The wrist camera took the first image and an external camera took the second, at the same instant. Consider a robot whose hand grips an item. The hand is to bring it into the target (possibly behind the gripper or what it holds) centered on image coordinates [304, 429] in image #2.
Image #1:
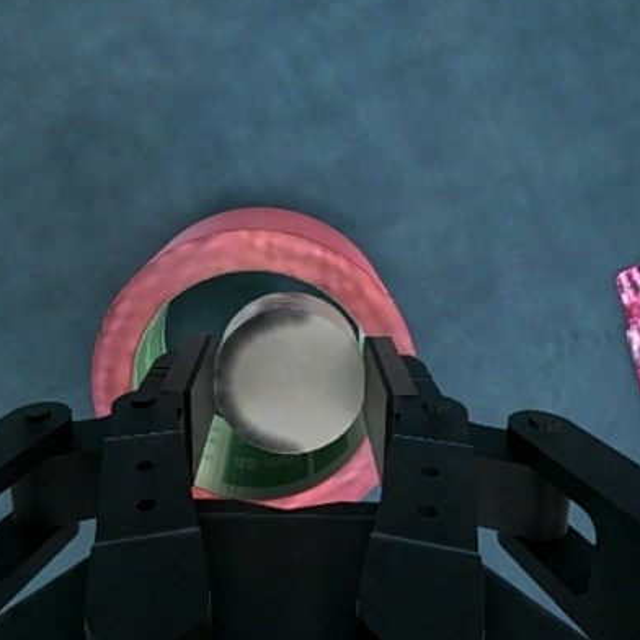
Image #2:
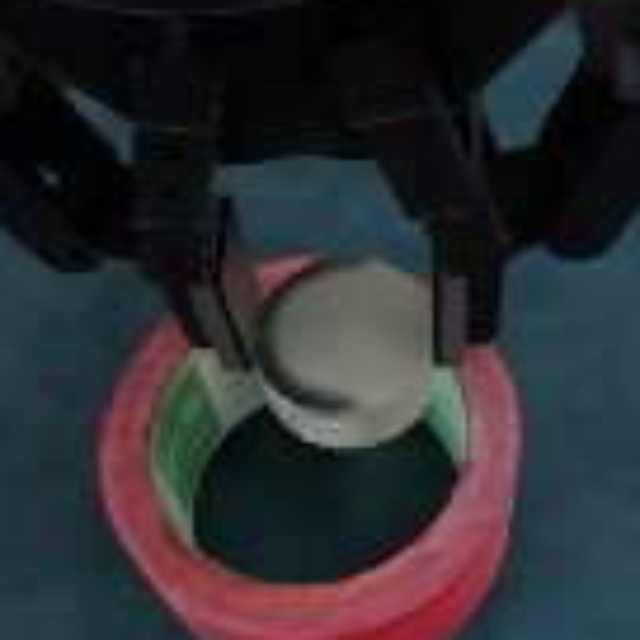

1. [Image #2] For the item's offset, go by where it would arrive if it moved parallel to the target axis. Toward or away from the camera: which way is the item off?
Away from the camera
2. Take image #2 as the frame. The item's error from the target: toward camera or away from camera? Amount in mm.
Away from camera, 9.7 mm.
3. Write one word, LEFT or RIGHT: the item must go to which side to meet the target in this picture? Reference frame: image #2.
LEFT
